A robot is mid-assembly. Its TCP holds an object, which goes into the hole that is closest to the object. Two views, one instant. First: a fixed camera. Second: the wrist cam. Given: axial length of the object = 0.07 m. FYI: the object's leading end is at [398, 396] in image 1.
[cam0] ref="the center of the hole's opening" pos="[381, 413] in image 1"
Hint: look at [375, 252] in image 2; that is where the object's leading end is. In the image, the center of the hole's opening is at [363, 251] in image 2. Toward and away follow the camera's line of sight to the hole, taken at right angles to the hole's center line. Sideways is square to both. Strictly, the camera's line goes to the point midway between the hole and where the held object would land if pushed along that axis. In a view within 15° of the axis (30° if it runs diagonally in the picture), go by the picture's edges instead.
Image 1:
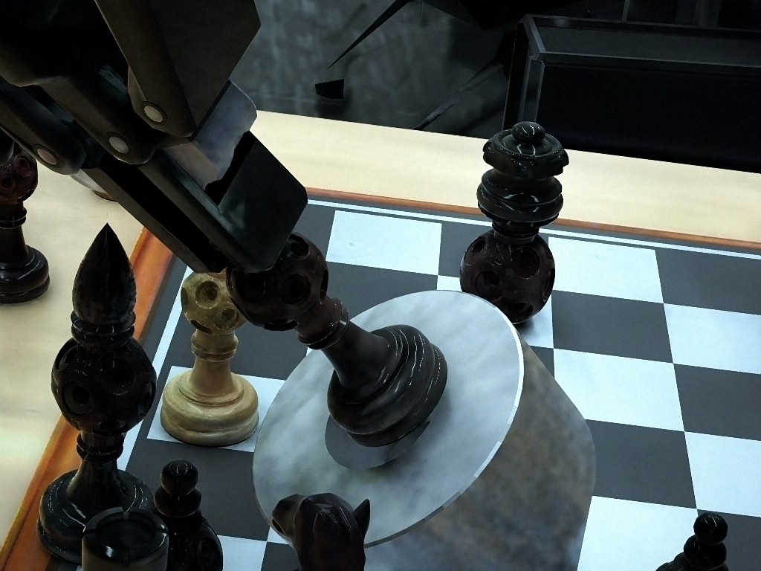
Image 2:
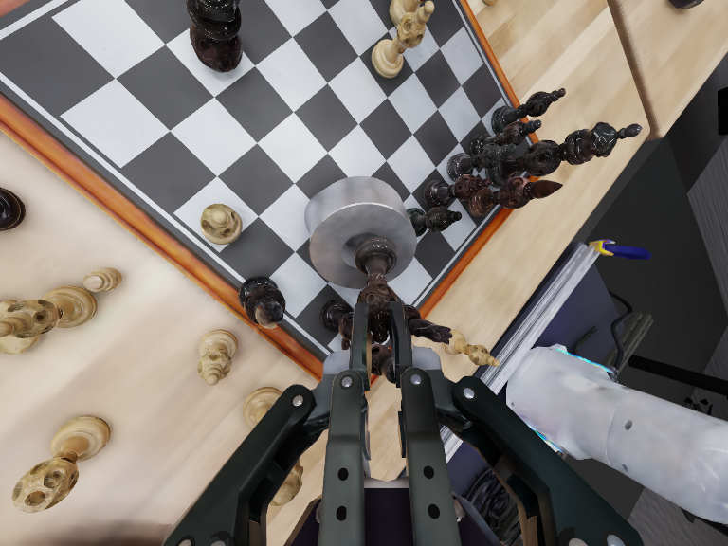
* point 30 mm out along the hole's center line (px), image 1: [313, 337]
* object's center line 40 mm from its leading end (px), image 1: [290, 290]
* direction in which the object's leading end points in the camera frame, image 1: [0.59, 0.61, 0.54]
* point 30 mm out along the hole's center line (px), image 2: [369, 281]
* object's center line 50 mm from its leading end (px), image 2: [379, 310]
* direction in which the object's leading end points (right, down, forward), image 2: [-0.01, -0.68, 0.73]
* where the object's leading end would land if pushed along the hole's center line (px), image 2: [374, 247]
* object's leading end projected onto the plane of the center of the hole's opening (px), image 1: [409, 409]

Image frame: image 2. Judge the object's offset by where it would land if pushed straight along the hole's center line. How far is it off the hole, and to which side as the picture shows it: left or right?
7.7 mm to the right

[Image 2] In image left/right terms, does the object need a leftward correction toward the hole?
Yes

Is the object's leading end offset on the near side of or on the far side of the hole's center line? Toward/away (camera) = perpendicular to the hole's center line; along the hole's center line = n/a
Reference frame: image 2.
near side

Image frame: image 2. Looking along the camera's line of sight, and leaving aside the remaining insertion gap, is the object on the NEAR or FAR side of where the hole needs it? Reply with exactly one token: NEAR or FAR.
NEAR

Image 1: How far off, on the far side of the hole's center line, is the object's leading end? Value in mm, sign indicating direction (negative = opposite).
-5.7
